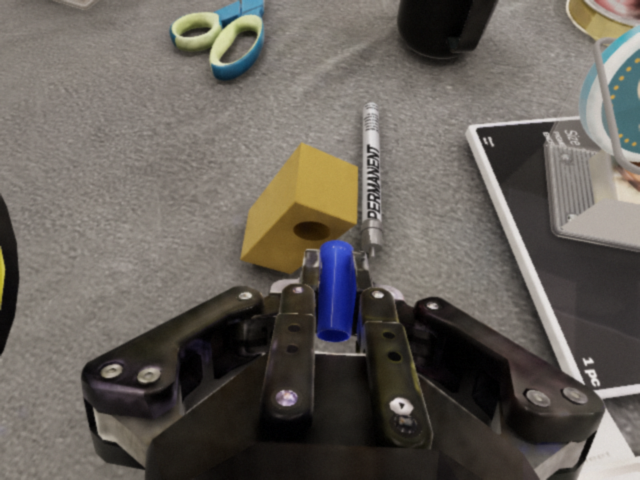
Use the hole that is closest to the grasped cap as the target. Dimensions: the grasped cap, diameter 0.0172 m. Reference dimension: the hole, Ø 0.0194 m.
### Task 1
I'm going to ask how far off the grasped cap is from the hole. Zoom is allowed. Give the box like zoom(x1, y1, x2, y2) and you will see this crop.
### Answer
zoom(240, 180, 410, 350)
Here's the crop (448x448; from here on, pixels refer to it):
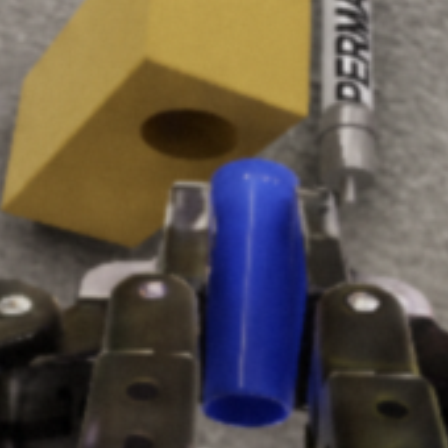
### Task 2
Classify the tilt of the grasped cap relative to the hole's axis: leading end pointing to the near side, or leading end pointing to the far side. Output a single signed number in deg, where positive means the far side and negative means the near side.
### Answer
6
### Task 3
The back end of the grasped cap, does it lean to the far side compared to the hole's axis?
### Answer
no
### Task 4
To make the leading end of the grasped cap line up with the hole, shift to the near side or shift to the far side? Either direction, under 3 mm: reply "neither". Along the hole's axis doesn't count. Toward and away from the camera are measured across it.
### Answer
neither
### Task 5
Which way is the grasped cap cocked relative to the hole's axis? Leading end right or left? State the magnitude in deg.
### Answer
0°
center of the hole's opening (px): (190, 135)
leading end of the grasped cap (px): (254, 182)
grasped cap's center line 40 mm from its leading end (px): (247, 380)
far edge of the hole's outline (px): (189, 159)
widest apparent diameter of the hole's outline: 100 px
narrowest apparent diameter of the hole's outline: 50 px
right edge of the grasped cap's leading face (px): (300, 185)
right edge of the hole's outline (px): (239, 138)
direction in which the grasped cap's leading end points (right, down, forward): [0.06, -0.81, 0.58]
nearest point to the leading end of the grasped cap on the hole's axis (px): (186, 179)
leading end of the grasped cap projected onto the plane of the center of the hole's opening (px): (256, 138)
